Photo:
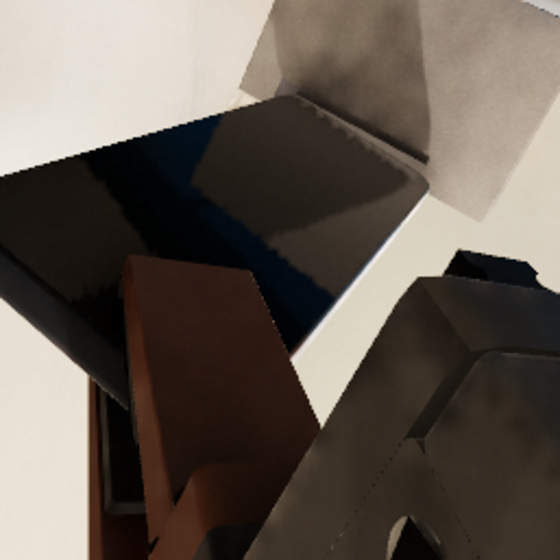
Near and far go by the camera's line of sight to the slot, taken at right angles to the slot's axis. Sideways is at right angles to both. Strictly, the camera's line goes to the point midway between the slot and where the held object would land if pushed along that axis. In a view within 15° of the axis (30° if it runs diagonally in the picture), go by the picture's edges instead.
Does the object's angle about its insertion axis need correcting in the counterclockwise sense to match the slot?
Yes.
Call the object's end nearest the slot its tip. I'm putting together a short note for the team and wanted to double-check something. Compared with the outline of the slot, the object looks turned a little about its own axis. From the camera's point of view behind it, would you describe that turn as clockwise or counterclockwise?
Clockwise
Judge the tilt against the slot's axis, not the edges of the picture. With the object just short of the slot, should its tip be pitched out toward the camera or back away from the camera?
Back away from the camera
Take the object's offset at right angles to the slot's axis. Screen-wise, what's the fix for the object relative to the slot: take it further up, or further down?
Take it further up on the screen.
